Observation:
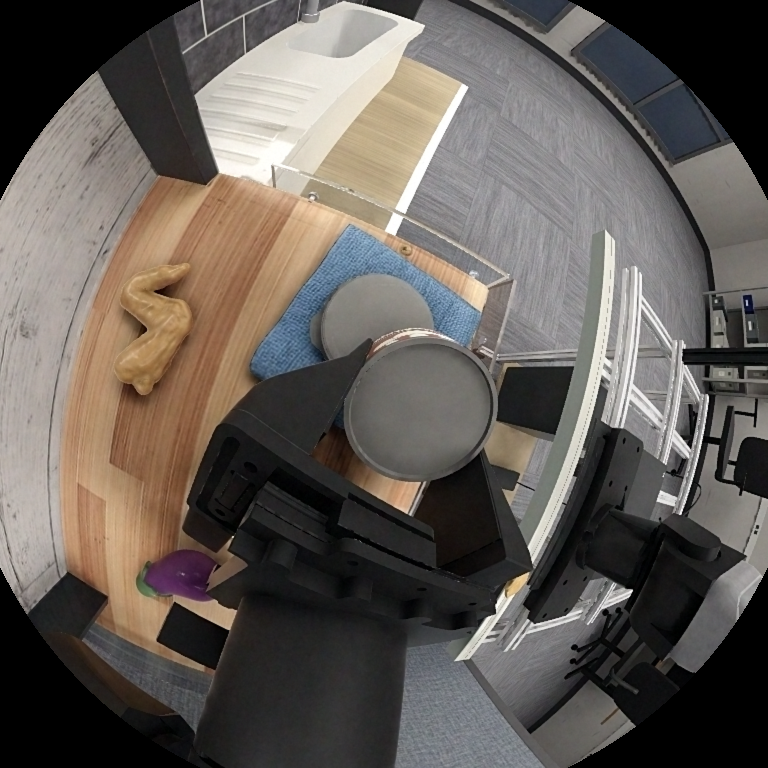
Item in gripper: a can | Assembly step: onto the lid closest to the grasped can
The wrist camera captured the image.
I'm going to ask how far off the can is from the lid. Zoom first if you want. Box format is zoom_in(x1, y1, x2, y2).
zoom_in(260, 230, 630, 600)
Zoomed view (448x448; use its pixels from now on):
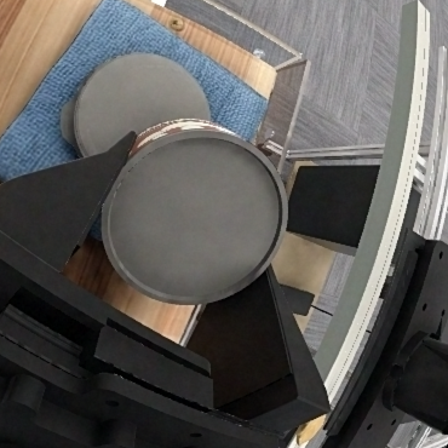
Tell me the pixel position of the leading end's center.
(185, 196)
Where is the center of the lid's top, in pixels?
(147, 119)
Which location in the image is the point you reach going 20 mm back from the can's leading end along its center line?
(193, 215)
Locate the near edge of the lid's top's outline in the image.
(75, 128)
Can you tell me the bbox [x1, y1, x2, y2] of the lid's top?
[75, 51, 211, 190]
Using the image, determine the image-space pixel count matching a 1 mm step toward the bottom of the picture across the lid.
2.3
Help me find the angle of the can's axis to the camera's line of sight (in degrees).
22
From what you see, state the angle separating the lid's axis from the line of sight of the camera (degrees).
17
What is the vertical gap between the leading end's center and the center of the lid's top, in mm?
12.9
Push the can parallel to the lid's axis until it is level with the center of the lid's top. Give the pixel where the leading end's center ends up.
(174, 194)
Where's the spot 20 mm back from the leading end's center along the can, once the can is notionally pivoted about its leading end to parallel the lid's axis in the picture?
(204, 200)
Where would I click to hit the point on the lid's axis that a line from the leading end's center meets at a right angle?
(155, 115)
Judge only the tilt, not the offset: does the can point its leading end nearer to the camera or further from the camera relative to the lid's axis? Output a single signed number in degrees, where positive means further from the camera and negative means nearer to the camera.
14
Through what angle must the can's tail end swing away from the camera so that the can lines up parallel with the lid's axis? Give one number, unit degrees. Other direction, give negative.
14
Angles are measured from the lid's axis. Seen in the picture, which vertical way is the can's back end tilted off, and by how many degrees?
Down, 14°
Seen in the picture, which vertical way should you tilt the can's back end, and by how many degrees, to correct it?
Up, 14°
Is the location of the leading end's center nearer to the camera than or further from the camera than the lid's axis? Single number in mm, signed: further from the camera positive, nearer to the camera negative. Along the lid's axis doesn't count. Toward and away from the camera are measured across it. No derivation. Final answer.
7.8
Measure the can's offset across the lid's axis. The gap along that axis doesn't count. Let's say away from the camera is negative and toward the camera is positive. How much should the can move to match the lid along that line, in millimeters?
+7.8 mm
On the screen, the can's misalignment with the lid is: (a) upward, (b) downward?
(b) downward
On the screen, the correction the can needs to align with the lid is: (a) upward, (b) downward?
(a) upward
